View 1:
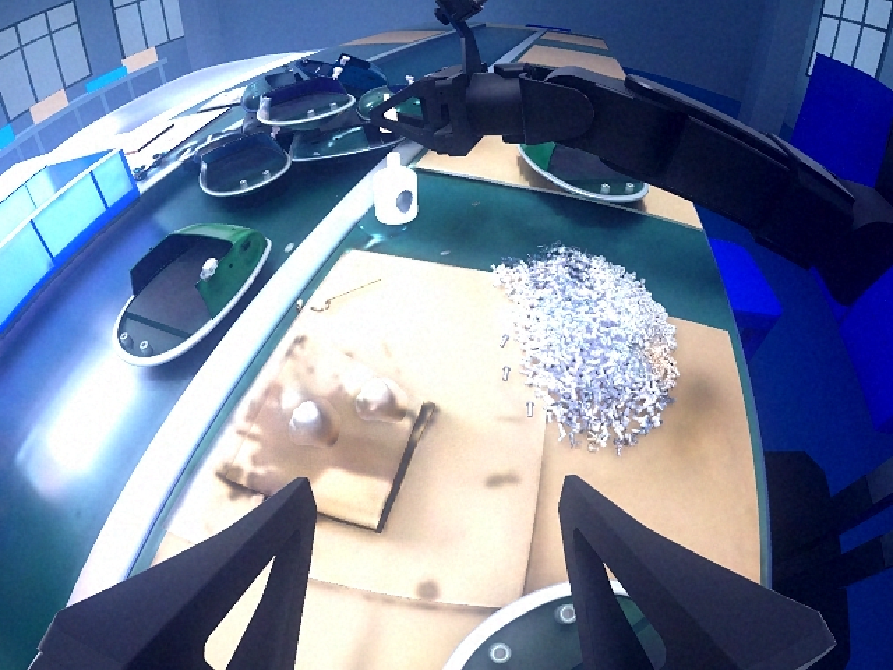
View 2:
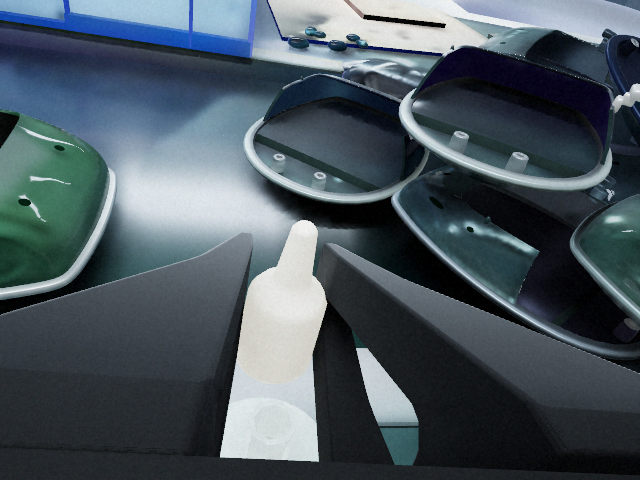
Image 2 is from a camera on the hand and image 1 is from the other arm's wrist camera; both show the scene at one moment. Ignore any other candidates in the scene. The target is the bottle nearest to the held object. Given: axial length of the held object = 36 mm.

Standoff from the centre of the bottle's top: 28.9 mm
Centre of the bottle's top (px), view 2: (272, 421)
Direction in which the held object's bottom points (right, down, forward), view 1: [0.03, 0.68, 0.73]
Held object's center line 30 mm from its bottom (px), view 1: (386, 100)
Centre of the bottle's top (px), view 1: (393, 154)
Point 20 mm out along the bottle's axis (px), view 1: (391, 136)
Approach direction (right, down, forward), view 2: [-0.19, 0.76, 0.62]
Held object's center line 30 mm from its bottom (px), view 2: (295, 250)
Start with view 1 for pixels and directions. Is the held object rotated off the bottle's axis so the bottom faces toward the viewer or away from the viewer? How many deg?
Toward, 1°
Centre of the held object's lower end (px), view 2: (273, 351)
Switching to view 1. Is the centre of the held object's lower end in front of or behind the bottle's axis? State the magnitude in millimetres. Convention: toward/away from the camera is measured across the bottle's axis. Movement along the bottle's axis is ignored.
In front, 2.7 mm
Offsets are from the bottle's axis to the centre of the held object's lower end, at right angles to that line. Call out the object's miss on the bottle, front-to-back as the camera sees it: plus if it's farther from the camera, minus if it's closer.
-2.7 mm
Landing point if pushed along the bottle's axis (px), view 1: (391, 156)
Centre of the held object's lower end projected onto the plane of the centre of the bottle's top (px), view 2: (259, 419)
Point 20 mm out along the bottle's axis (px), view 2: (282, 377)
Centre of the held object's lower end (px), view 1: (388, 129)
